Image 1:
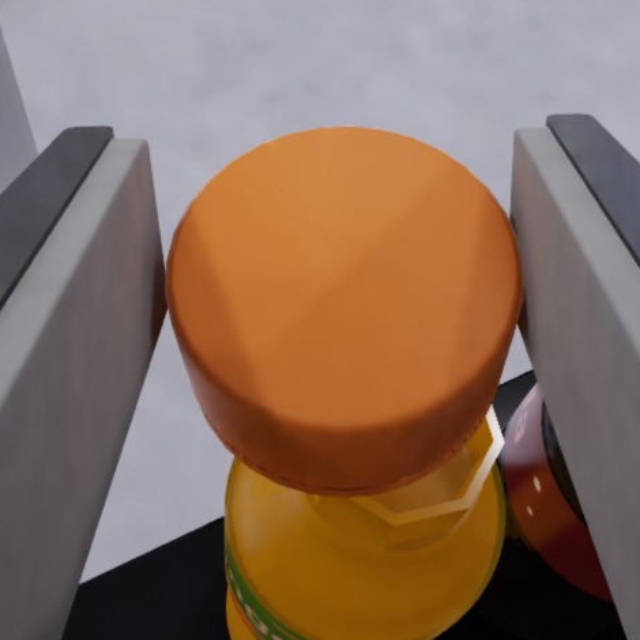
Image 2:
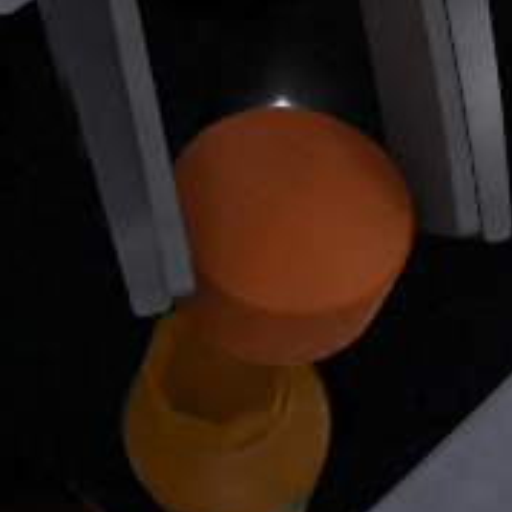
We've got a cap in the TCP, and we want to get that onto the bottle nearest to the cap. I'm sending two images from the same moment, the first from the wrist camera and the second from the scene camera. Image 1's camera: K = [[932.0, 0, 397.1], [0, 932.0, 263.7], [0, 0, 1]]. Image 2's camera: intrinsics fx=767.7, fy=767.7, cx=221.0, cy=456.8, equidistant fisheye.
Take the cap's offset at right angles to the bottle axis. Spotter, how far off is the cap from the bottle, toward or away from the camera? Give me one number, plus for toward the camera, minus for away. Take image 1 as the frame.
+6 mm
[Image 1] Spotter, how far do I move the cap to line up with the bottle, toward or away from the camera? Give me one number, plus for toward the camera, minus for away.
-6 mm
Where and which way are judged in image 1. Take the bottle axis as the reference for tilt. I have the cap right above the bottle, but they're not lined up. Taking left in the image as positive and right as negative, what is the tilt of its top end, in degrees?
7°
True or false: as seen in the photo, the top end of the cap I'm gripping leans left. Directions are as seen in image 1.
True
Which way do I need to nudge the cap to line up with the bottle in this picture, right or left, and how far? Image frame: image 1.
Right, 10 mm
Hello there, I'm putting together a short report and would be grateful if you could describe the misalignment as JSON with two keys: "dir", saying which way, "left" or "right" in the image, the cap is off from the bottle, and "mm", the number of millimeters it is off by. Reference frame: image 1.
{"dir": "left", "mm": 10}
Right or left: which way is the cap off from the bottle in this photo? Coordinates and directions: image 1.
It's off to the left.
